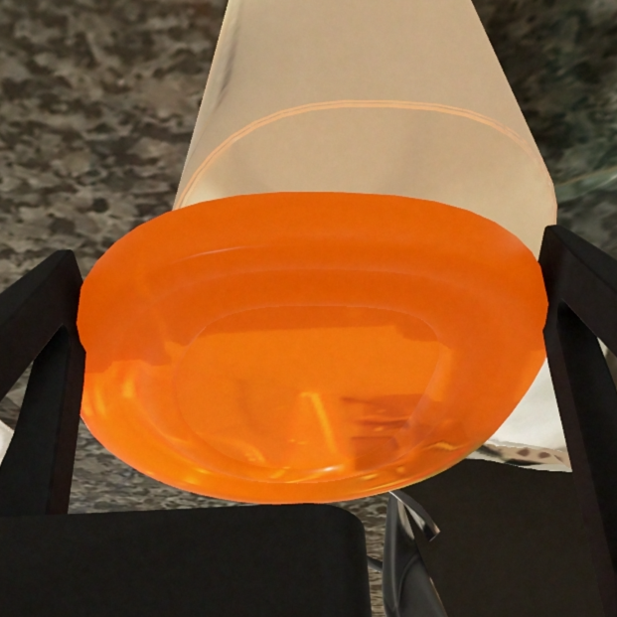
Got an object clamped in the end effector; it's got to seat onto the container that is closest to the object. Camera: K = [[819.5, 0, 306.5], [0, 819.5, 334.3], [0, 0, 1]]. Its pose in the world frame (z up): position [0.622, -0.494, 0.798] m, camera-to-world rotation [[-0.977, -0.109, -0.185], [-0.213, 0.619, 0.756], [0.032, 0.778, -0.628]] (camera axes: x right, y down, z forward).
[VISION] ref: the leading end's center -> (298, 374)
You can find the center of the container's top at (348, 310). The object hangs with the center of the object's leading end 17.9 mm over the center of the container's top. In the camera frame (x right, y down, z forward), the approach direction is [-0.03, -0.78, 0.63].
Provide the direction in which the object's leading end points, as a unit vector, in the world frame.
[0.03, -0.16, -0.99]
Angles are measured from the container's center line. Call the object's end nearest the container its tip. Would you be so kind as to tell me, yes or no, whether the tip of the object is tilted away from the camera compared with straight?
No
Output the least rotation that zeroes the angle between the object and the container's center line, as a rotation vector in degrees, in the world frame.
[9, 2, 0]
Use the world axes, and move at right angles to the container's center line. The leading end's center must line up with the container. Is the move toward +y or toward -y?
-y
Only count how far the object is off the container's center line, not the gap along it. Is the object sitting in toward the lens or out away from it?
out
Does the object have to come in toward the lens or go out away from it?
in
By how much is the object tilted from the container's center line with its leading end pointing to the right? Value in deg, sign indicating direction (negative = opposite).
+1
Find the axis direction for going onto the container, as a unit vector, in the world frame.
[0.00, 0.00, -1.00]
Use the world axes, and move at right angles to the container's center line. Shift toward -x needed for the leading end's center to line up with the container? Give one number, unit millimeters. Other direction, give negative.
+12.1
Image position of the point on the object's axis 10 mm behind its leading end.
(300, 414)
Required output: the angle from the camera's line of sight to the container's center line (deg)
50°
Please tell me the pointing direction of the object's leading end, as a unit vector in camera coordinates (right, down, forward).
[-0.03, -0.87, 0.50]
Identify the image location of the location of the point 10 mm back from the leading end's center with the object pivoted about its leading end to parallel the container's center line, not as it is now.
(300, 410)
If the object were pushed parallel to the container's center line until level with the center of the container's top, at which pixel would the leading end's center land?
(296, 315)
